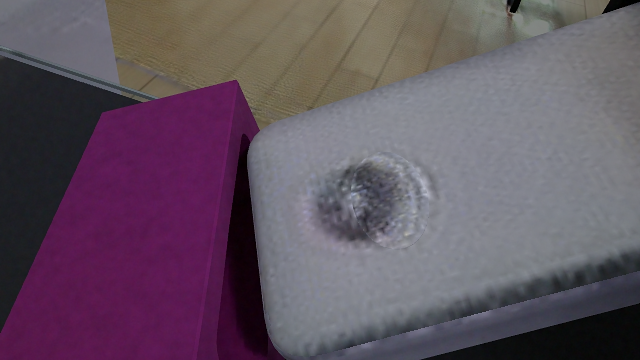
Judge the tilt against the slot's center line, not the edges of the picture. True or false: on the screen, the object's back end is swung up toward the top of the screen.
True

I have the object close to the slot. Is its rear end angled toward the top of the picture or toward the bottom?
Top
